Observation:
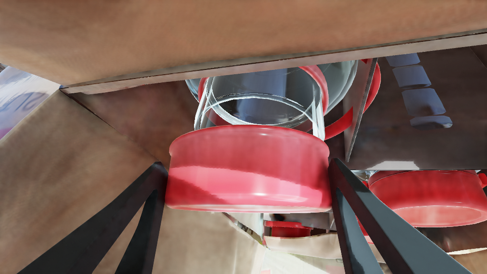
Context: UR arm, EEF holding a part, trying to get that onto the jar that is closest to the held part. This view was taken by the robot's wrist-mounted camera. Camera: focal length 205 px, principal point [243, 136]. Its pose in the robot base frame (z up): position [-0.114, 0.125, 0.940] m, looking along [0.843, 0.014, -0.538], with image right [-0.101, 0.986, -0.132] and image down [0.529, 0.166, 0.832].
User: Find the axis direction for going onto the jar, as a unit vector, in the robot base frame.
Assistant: [0.00, 0.00, -1.00]

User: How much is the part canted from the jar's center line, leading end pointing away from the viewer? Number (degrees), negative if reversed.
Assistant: -11

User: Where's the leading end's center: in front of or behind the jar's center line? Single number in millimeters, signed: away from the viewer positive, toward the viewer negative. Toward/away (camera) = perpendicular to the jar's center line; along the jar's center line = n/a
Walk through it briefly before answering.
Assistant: Leading end at [248, 156], jar at [256, 140]
Gap along the axis ≈ 15.3 mm
Pushed straight on, it lands at [250, 139]
Its miss has a component of 0.5 px toward the viewer
Scale that way ≈ 0.69 px/mm
Offset = 0.5 / 0.69 = 0.7 mm
Answer: -0.7

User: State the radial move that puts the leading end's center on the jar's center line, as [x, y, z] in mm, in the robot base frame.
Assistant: [0.4, 4.8, 0.0]

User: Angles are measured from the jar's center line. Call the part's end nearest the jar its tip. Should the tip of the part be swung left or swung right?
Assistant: It should be swung right.

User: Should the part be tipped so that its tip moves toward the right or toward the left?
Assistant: Its tip should move toward the right.

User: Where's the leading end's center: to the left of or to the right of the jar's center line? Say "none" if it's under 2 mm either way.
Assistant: Left

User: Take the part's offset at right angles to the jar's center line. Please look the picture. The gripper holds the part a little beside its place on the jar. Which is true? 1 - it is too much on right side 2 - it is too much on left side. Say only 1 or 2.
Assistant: 2

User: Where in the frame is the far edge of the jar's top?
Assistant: [252, 166]

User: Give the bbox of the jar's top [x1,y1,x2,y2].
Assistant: [194, 95, 324, 167]

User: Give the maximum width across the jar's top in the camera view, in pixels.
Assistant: 131

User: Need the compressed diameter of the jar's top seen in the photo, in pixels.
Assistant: 72

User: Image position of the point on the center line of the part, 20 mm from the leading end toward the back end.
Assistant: [248, 184]

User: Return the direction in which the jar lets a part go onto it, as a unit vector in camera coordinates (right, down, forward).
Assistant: [0.13, -0.83, 0.54]

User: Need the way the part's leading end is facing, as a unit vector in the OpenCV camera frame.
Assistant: [0.02, -0.93, 0.38]

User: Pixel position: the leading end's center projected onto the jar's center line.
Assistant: [254, 157]
